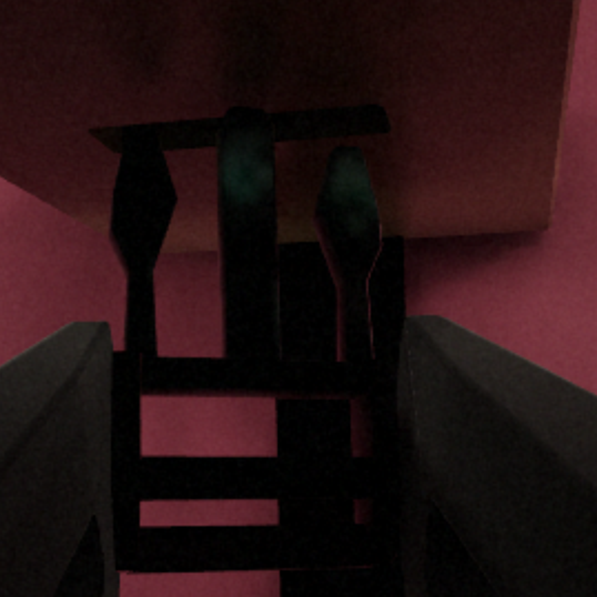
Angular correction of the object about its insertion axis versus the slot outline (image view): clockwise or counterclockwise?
counterclockwise
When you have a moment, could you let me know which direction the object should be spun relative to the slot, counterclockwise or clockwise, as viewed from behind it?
Counterclockwise
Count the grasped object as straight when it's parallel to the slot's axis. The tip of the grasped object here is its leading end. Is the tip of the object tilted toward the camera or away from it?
away
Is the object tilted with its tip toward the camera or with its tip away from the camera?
It's tilted 7° with its tip away from the camera.
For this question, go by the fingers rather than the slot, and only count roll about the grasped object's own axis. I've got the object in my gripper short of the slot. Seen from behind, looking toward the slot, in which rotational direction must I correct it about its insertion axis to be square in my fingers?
Counter-clockwise
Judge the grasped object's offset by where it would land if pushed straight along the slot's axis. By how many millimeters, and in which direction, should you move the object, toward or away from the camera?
7 mm away from the camera
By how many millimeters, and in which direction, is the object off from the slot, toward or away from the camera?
7 mm toward the camera
